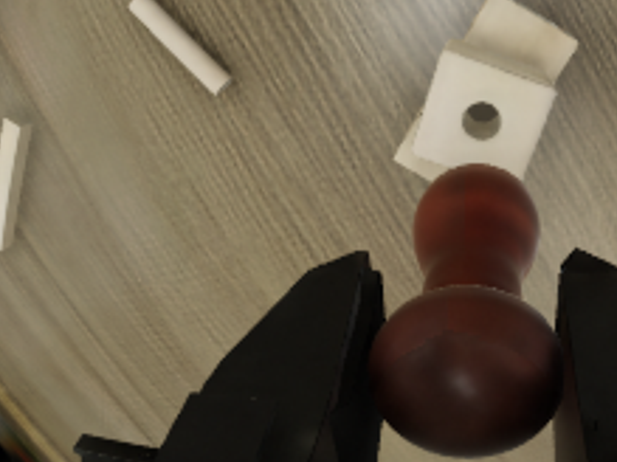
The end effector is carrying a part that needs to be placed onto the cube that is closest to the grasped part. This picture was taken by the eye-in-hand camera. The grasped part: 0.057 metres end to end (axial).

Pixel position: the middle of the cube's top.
[481, 122]

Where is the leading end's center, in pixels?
[477, 214]

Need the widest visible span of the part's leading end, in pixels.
117 px

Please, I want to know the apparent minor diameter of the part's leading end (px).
102 px

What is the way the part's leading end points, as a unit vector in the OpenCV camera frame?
[0.09, -0.40, 0.91]

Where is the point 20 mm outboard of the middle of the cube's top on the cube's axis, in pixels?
[480, 144]

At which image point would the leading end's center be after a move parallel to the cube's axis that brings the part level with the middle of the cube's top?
[480, 164]

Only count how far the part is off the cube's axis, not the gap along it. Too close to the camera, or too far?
Too far.

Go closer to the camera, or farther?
Closer.

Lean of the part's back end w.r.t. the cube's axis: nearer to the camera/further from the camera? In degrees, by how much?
Further, 6°

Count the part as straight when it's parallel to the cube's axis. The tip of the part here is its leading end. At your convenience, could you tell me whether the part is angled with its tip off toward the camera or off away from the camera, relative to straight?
Toward
